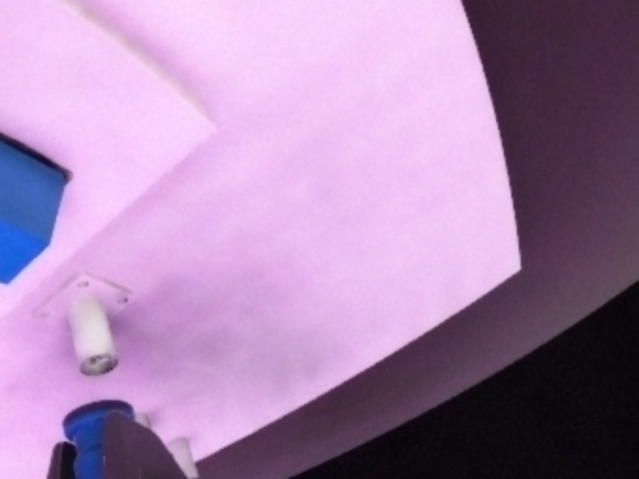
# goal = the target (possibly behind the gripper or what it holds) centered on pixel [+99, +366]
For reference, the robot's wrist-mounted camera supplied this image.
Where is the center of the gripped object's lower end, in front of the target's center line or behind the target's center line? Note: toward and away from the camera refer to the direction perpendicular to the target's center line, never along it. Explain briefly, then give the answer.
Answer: Leading end at (97, 414), target at (99, 366)
Gap along the axis ≈ 11.8 mm
Pushed straight on, it lands at (85, 363)
Its miss has a component of 6.7 px toward the viewer
Scale that way ≈ 2.28 px/mm
Offset = 6.7 / 2.28 = 2.9 mm
=> In front
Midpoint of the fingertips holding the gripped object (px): (108, 438)
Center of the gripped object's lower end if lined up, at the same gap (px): (112, 417)
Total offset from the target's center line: 4.0 mm
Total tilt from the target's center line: 1 degree
